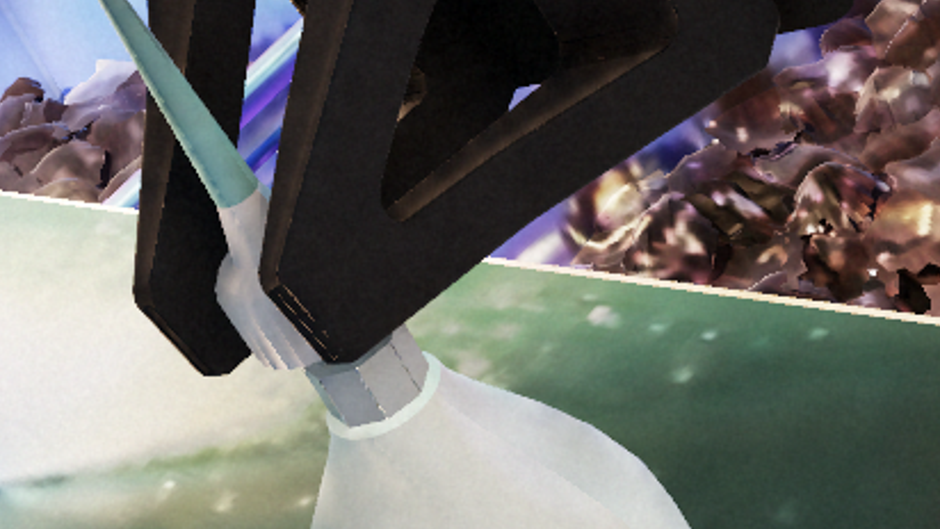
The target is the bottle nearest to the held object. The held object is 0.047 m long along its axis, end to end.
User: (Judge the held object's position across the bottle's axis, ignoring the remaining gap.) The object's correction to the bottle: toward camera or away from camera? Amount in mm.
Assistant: Toward camera, 1.1 mm.
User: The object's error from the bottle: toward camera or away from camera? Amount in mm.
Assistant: Away from camera, 1.1 mm.
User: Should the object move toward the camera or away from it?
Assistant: toward
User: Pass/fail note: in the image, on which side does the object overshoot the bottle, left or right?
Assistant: Left
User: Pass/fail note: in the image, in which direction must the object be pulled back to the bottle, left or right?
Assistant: Right
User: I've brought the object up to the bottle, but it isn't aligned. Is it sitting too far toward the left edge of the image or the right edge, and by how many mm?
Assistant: The left edge, 1.6 mm
